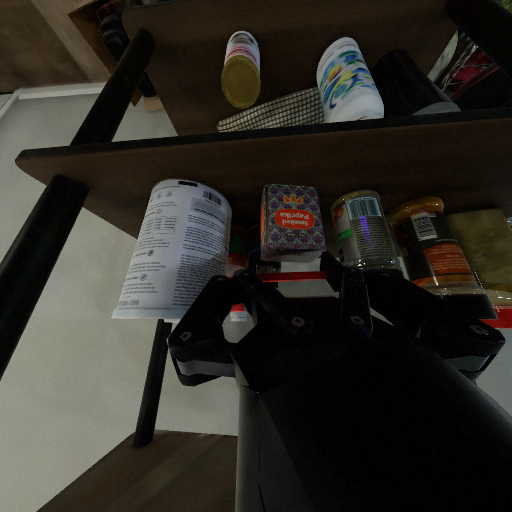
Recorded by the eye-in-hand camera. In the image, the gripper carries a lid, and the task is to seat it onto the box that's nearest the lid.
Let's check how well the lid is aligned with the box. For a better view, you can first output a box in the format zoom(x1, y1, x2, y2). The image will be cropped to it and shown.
zoom(210, 170, 360, 320)
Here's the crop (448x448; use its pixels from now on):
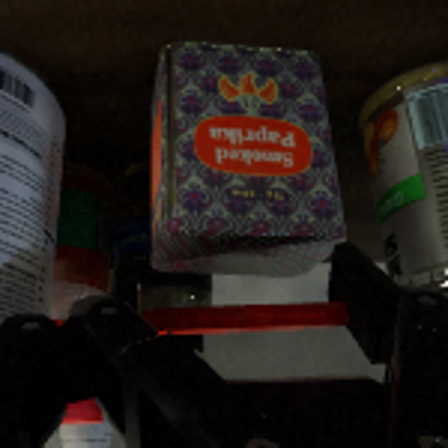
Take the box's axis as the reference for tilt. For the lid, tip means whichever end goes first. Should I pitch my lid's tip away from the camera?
Yes.
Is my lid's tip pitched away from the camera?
No.
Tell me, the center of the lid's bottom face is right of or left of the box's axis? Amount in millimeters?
4.3 mm left
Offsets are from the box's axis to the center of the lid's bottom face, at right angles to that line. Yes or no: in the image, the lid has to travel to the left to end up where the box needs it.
No
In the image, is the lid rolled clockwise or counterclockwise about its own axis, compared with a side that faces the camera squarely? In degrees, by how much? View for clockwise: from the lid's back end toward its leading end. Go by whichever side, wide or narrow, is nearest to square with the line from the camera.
15° clockwise
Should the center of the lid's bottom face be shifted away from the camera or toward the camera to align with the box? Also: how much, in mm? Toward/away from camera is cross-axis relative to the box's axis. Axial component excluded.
Hard to tell from this view: probably between 0.0 mm and 13.0 mm away. A closer look or another angle would help.
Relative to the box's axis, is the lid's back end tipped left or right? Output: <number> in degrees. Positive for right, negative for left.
+1
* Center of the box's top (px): (242, 254)
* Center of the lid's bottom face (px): (233, 310)
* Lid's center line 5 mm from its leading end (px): (234, 325)
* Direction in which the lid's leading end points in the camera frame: [-0.04, -0.98, 0.19]
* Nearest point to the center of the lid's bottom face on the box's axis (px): (246, 315)
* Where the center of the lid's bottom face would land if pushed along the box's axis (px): (229, 247)
